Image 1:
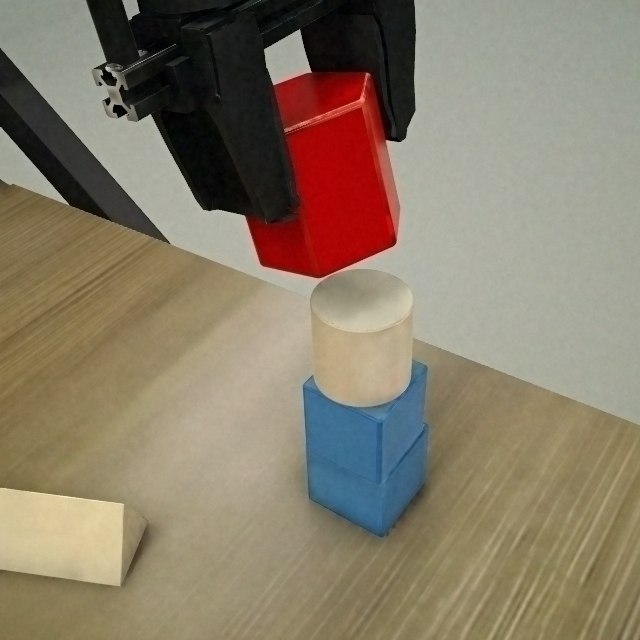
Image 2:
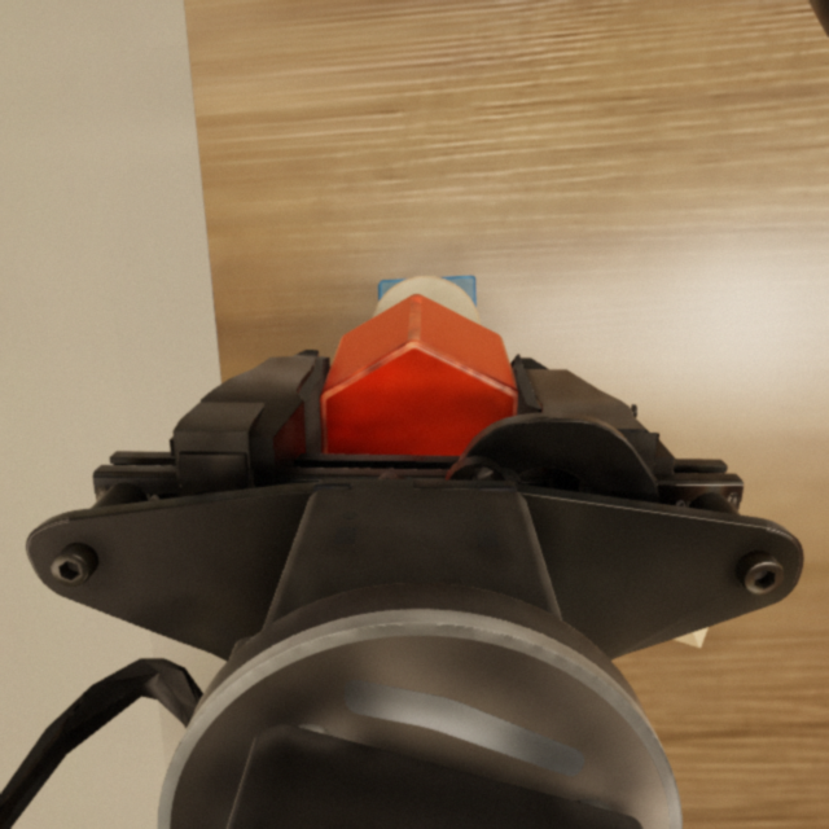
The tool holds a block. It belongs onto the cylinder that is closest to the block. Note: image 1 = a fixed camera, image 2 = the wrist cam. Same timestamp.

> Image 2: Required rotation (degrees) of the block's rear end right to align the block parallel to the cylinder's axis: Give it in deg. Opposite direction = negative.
-2.3
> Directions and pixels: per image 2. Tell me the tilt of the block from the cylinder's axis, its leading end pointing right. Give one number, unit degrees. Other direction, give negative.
-2.3
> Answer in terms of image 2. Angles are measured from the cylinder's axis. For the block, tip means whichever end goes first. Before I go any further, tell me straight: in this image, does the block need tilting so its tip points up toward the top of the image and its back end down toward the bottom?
No
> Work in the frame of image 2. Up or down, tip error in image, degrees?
Up 13.1°
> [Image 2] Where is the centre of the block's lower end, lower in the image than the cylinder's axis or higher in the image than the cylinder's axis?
lower
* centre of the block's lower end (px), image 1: (331, 238)
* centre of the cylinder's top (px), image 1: (362, 298)
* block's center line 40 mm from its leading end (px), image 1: (295, 99)
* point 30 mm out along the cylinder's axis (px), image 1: (362, 205)
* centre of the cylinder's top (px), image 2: (425, 332)
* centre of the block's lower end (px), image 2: (420, 379)
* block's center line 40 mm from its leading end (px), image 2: (416, 447)
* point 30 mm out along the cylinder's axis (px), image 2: (417, 338)
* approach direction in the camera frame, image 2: [0.07, -0.15, 0.99]
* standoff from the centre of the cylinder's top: 15.8 mm
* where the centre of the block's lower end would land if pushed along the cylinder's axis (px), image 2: (424, 372)
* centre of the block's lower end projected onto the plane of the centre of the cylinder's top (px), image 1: (332, 284)
